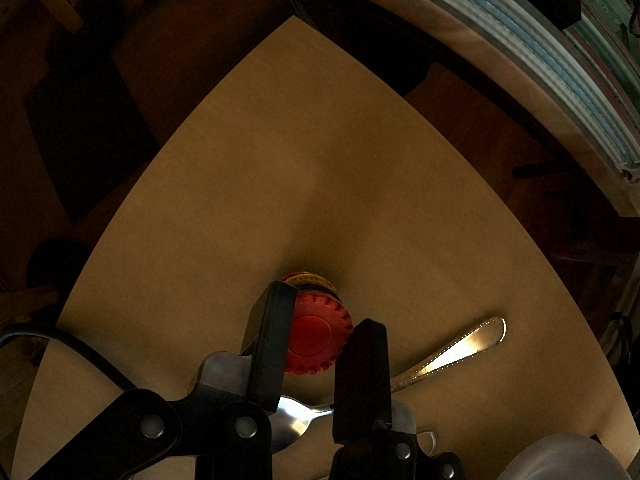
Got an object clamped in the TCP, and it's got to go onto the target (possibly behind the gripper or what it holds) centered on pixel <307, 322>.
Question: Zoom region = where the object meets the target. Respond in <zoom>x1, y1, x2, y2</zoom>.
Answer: <zoom>240, 270, 400, 430</zoom>
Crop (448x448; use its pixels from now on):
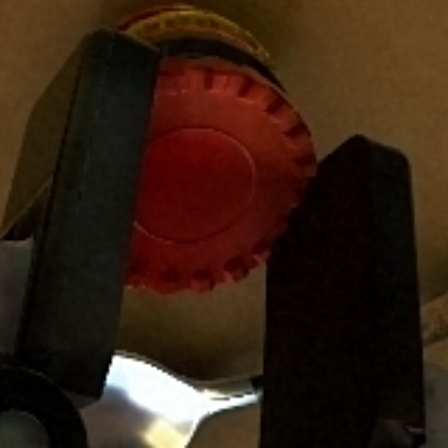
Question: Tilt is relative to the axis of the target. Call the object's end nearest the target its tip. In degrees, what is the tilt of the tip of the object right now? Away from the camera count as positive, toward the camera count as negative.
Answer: -10°
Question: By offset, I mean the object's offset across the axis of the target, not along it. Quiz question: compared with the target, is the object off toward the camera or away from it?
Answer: Toward it
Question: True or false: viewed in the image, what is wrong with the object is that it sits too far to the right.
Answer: False
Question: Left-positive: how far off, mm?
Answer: 2 mm
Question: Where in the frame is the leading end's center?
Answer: (184, 171)
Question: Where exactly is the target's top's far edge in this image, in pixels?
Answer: (224, 241)
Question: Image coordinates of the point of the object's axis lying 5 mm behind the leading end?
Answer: (192, 191)
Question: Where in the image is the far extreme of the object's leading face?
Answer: (220, 265)
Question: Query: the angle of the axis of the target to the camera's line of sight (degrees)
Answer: 19
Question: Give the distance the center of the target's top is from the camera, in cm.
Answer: 12.4 cm
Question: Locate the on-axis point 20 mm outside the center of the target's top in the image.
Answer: (209, 197)
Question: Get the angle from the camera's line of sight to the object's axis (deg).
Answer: 30
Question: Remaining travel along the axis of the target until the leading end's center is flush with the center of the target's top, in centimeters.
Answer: 1.4 cm
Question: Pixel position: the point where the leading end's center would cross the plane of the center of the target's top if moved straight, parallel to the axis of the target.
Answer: (173, 137)
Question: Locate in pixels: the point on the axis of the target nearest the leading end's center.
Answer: (203, 181)
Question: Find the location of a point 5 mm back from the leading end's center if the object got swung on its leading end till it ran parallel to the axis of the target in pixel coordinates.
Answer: (189, 185)
